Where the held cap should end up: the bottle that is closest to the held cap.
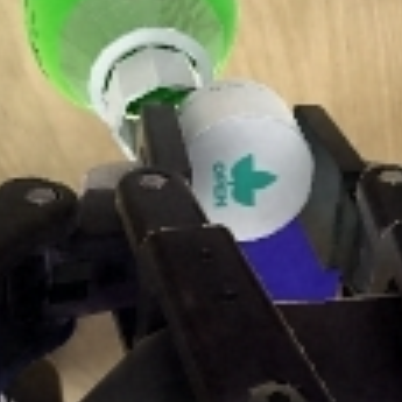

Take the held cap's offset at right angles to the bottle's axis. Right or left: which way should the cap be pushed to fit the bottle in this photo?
It should be pushed to the left.
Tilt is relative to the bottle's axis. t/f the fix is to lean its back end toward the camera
false
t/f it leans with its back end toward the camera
true
